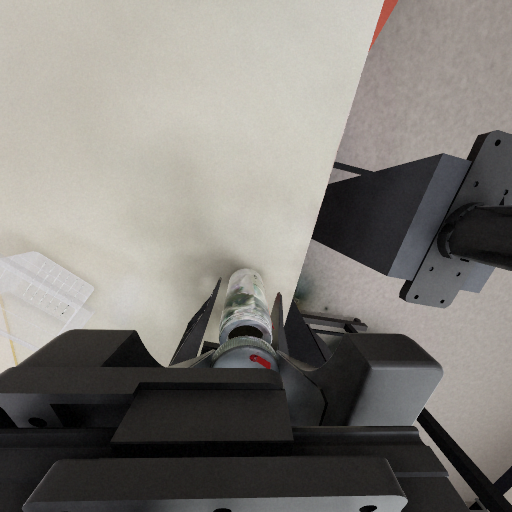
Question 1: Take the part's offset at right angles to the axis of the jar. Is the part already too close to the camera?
No
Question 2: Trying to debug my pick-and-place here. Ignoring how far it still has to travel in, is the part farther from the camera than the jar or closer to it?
Farther
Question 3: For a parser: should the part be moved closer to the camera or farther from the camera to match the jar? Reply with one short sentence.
It should be moved closer to the camera.
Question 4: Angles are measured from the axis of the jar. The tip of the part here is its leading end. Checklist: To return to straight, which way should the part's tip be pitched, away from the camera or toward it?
The tip should be pitched 7° toward the camera.
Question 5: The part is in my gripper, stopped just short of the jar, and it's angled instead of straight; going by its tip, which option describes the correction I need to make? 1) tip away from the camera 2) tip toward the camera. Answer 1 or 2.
2
